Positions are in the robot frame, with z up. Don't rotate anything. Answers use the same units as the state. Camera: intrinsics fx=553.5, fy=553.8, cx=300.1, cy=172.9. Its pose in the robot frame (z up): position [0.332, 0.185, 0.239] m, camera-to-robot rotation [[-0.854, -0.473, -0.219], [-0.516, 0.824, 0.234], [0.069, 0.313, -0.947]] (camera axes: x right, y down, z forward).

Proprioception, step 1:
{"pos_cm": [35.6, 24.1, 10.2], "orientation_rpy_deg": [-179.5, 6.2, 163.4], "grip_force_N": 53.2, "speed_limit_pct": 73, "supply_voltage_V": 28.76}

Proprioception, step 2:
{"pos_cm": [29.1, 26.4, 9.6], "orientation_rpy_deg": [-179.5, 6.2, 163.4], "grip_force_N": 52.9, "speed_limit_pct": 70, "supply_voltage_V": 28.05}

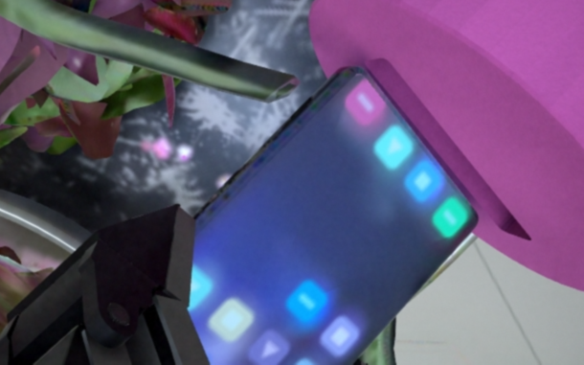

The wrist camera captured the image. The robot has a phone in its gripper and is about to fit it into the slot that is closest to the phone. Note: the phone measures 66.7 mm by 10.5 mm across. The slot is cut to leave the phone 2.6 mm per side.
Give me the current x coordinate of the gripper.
29.1 cm
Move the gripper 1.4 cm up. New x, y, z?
[29.1, 26.4, 11.0]
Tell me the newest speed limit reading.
70%
